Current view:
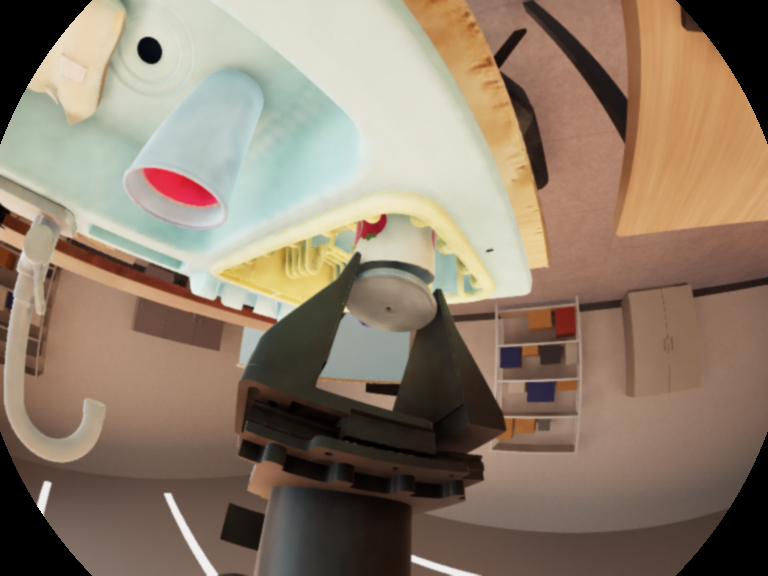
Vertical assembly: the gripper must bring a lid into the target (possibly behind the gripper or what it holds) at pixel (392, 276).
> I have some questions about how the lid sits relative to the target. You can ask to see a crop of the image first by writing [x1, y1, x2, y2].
[330, 190, 510, 370]
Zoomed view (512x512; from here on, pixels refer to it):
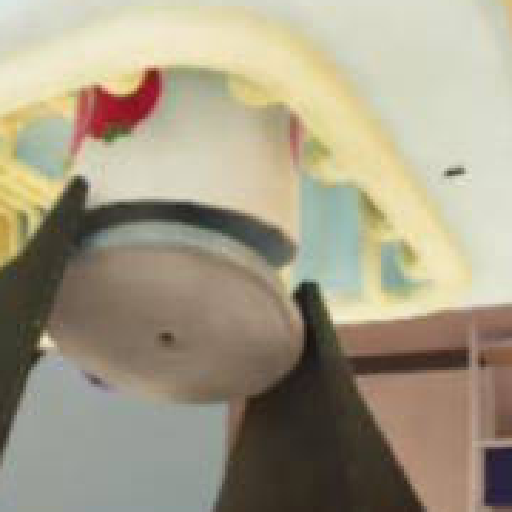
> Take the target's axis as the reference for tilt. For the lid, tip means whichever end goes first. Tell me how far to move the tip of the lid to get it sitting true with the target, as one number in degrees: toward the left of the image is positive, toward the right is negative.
6°
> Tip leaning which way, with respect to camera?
Away from the camera.
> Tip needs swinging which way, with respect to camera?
Toward the camera.
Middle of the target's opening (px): (177, 245)
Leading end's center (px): (174, 302)
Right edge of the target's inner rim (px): (289, 253)
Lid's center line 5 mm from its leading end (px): (170, 324)
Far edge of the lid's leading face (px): (165, 365)
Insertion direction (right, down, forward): [0.08, -0.95, 0.30]
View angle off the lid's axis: 53°
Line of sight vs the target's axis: 70°
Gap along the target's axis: 12.4 mm
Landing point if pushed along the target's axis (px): (179, 236)
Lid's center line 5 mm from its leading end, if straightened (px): (172, 329)
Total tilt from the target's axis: 22°
